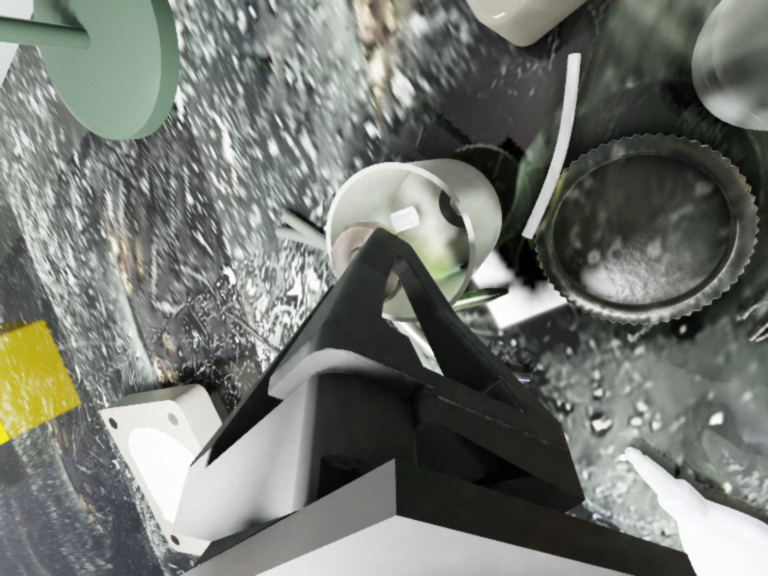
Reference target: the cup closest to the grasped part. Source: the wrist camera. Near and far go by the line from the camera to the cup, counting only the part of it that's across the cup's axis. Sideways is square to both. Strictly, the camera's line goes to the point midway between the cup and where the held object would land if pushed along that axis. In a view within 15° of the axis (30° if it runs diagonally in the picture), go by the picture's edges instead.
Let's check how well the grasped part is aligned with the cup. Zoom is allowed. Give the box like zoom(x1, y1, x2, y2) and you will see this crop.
zoom(240, 90, 570, 420)
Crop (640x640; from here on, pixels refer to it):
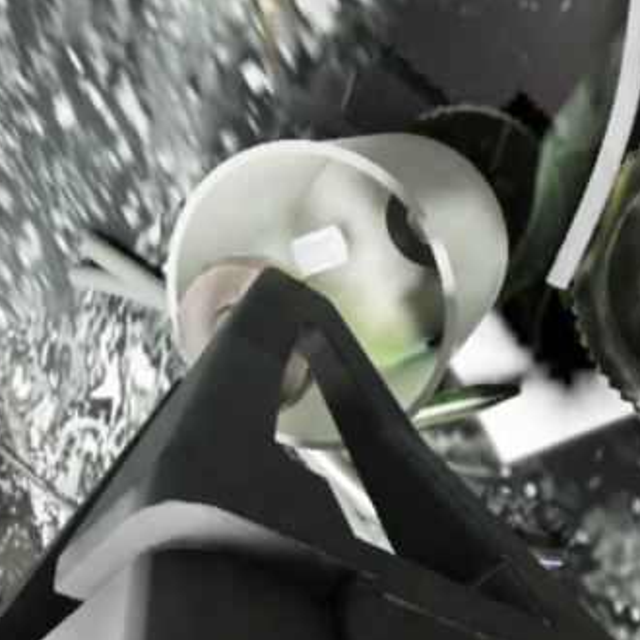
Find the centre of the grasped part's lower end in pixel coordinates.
(256, 332)
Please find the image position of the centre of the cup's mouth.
(300, 304)
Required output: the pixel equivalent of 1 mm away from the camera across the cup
4.6
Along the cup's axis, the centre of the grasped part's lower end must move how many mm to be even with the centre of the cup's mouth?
5.1 mm
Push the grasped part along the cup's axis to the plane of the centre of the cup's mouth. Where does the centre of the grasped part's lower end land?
(268, 325)
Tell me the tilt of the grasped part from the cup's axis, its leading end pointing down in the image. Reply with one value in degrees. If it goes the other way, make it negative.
2
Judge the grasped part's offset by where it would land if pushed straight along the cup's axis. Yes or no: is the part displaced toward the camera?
No
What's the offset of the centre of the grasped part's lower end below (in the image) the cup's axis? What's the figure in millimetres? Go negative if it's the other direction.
0.2
